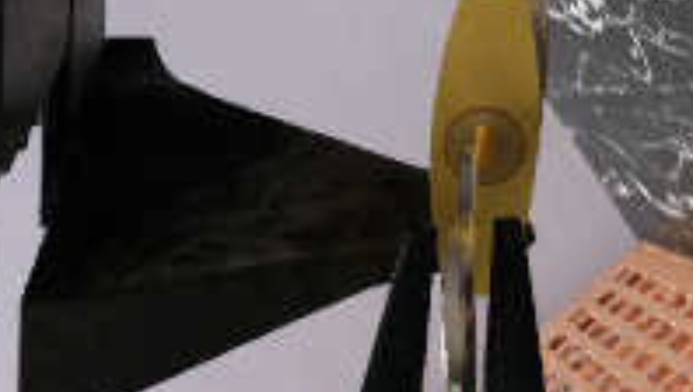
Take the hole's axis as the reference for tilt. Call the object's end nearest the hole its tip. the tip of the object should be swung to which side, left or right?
right
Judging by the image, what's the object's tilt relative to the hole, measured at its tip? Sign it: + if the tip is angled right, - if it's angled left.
-6°
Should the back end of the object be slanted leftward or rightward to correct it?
It should be slanted leftward.
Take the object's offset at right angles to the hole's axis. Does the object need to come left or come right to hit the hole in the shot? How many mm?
Right, 2 mm
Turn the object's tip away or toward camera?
away
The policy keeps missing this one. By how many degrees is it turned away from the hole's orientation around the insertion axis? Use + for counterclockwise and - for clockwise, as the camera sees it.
9°
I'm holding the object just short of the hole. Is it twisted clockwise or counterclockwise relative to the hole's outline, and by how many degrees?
Counterclockwise, 9 degrees.
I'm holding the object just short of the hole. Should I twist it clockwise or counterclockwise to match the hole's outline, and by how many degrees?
Clockwise, 9 degrees.
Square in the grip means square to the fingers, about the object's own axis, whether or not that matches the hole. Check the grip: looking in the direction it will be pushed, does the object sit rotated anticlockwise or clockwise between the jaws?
It sits rotated anticlockwise between the jaws.
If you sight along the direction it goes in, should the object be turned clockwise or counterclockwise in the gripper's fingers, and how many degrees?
Clockwise, 11 degrees
